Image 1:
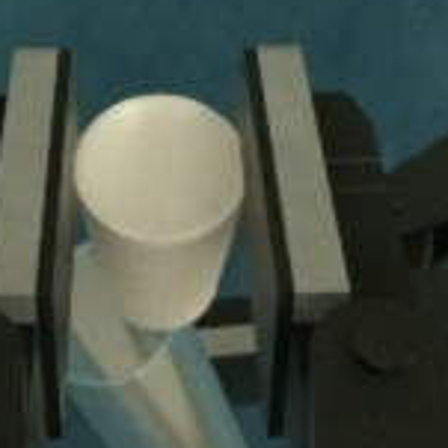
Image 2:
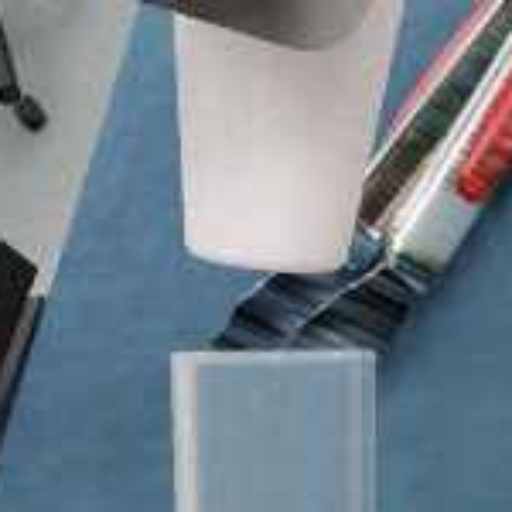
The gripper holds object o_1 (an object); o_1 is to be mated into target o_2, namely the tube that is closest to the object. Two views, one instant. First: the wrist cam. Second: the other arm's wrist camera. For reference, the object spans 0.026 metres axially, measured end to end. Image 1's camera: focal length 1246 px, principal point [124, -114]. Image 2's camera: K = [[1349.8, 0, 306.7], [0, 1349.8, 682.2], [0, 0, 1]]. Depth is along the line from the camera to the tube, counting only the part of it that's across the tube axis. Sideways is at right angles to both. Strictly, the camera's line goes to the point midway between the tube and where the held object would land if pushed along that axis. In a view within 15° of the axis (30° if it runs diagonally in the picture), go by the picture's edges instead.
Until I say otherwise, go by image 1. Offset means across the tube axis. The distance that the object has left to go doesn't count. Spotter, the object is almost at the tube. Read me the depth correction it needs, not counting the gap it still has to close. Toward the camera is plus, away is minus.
-4.3 mm
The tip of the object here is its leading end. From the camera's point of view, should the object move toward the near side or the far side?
Toward the far side.
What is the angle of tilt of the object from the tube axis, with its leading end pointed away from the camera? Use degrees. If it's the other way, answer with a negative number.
-1
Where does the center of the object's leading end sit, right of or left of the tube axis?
Right
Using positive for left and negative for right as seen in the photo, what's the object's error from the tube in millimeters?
-8.4 mm
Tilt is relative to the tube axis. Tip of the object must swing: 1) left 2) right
2
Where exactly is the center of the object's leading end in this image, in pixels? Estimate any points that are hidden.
[159, 278]
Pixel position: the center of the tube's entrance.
[103, 307]
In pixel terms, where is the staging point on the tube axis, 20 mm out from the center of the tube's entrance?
[69, 246]
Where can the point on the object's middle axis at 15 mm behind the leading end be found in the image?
[160, 215]
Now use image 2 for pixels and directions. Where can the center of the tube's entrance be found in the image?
[273, 350]
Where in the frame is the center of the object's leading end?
[266, 258]
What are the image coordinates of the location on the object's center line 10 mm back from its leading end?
[275, 145]
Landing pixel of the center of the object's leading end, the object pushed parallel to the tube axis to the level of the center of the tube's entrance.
[267, 351]
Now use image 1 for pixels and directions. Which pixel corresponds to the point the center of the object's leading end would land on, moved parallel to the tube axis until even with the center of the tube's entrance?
[170, 303]
